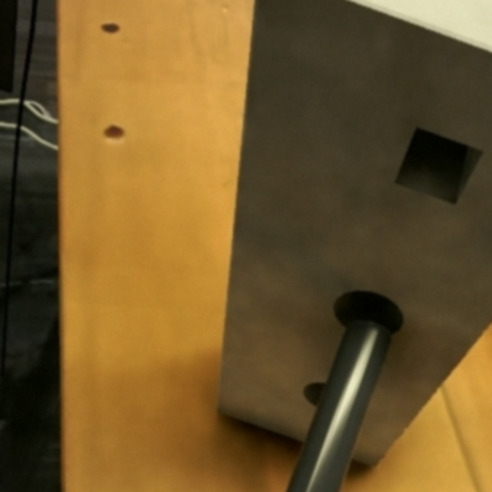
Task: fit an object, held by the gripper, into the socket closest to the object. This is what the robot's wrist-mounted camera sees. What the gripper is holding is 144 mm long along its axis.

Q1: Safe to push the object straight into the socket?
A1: No. Tilt the object's tail end 3° to the right and 14° toward the viewer, pivoting on its leading end. Then guide it straight in.

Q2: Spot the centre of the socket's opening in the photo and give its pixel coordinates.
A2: (368, 315)

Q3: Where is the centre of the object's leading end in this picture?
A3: (371, 327)

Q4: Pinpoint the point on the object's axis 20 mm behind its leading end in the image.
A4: (344, 403)

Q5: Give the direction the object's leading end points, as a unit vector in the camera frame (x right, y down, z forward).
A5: [0.33, -0.90, 0.28]

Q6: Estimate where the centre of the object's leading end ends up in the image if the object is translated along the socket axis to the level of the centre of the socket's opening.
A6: (374, 318)

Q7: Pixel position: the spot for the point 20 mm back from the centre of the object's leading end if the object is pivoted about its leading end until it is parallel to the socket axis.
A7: (351, 396)
